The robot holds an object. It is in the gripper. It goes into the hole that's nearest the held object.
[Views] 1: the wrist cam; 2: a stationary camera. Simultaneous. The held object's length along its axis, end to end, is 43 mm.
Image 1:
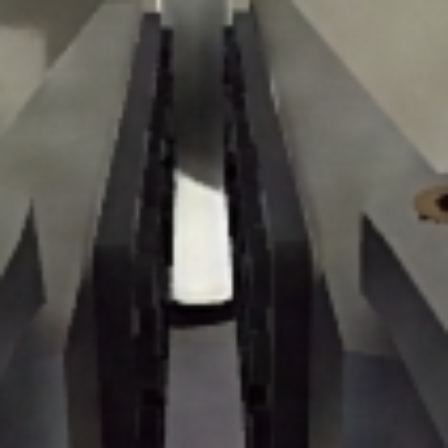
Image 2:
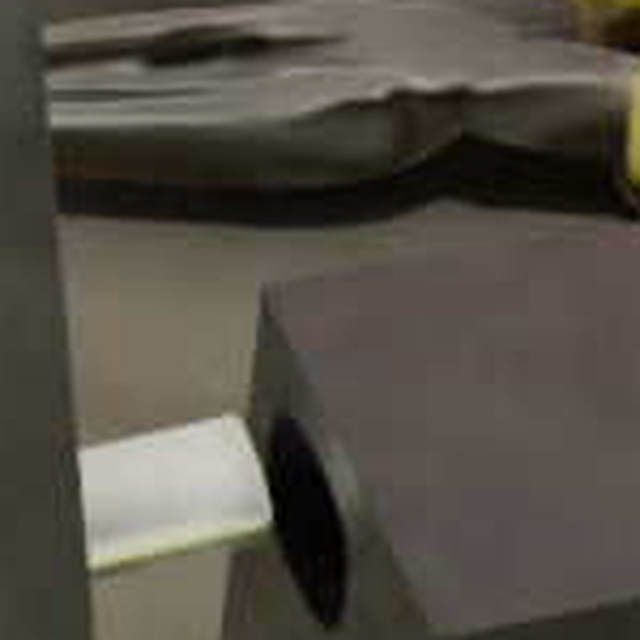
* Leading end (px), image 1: [203, 295]
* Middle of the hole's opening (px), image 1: [200, 302]
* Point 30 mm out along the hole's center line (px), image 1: [176, 64]
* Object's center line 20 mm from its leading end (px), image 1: [197, 126]
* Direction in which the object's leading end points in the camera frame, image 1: [0.04, 0.94, 0.34]
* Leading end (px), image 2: [256, 475]
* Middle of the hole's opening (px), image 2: [305, 520]
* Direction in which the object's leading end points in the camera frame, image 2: [0.97, -0.22, 0.07]
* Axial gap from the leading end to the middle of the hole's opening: 3 mm
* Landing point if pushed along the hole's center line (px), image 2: [310, 465]
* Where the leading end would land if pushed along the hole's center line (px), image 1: [205, 319]
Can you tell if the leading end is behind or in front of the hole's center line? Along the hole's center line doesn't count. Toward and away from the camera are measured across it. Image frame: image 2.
In front
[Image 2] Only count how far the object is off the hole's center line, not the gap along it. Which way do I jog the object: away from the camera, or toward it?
away
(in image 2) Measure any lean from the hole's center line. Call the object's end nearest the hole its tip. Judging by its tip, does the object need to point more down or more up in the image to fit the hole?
down
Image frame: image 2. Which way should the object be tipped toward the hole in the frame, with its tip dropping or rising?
dropping
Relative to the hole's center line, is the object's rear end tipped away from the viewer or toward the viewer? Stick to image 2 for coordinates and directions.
Away
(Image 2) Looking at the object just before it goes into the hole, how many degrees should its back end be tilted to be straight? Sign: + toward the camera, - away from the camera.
+9°
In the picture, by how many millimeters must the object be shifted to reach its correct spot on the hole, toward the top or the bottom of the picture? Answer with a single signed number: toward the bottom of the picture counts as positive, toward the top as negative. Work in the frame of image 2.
+3 mm
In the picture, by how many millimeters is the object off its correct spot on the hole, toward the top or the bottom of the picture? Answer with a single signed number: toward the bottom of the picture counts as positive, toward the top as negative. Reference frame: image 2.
-3 mm
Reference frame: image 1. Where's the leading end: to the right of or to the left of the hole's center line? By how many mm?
0 mm
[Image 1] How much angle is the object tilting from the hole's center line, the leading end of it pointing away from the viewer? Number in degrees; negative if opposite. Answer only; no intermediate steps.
-9
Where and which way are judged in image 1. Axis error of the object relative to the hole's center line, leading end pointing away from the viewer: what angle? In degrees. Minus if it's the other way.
-9
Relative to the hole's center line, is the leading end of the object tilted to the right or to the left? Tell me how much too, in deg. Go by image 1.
3° left
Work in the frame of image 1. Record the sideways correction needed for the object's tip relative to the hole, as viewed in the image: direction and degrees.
Right, 3°
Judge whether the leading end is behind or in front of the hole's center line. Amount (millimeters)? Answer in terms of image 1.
4 mm in front
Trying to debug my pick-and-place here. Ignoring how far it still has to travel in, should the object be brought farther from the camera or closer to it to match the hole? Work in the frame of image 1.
Farther
